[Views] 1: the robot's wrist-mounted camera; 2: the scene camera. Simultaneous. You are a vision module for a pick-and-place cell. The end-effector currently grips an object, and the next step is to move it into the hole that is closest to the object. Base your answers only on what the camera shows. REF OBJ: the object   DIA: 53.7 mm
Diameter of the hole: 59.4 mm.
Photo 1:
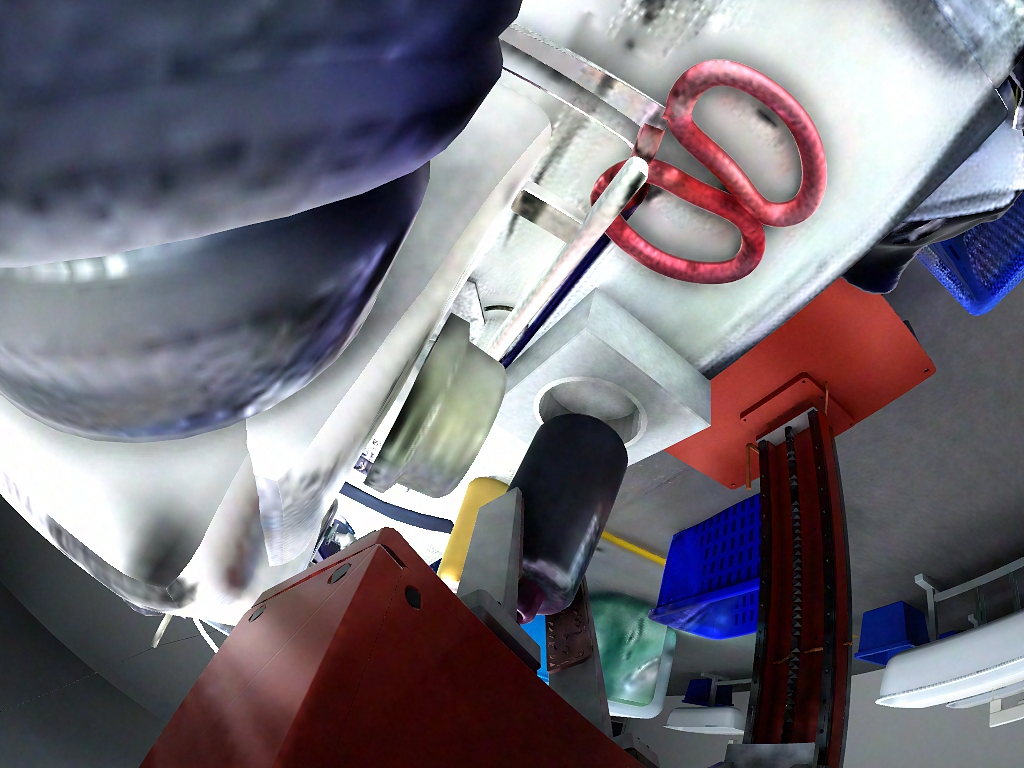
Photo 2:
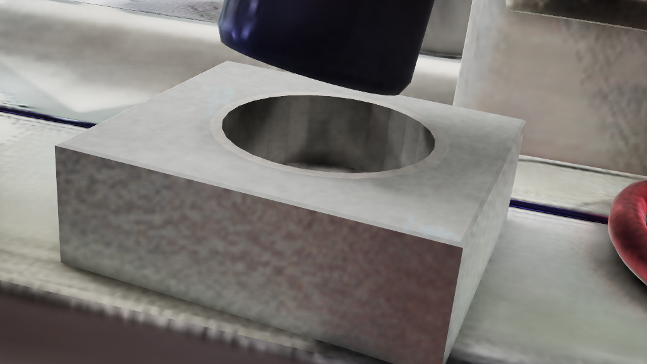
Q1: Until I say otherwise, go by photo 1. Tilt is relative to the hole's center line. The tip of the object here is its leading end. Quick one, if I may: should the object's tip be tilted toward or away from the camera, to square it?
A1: Toward
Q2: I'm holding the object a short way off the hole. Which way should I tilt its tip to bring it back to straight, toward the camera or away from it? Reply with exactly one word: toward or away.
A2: toward
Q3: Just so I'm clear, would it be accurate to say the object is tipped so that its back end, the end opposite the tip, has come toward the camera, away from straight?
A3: Yes
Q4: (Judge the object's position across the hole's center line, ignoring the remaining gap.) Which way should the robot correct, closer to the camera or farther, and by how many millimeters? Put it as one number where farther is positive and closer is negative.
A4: -6.7 mm
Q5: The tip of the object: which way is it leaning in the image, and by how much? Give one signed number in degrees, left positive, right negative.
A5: -7°
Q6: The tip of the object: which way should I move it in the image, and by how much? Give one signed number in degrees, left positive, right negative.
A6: 7°
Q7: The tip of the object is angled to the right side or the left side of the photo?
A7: It is angled to the right side.
